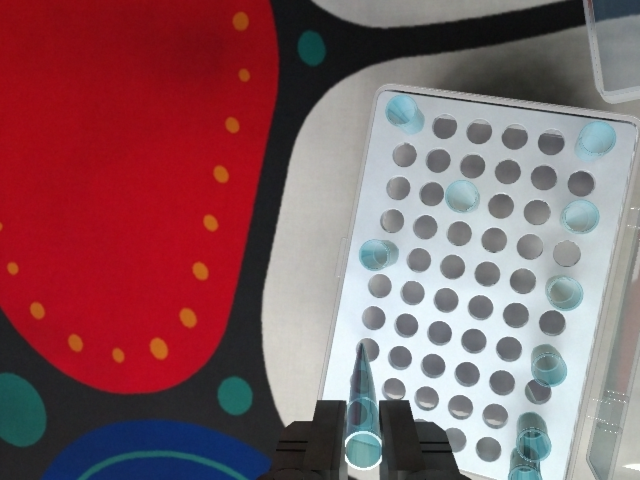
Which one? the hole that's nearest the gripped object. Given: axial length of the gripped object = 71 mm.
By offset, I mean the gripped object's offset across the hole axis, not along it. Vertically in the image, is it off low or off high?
High

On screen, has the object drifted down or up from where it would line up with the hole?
Up

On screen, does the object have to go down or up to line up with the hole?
Down

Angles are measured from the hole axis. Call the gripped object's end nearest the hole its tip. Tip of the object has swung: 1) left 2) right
1

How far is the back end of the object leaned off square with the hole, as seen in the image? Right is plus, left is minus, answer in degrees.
12°

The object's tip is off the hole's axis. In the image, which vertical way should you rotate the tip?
Down

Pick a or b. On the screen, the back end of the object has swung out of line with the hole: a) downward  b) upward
a

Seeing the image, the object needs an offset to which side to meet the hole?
The right

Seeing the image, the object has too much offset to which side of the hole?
The left
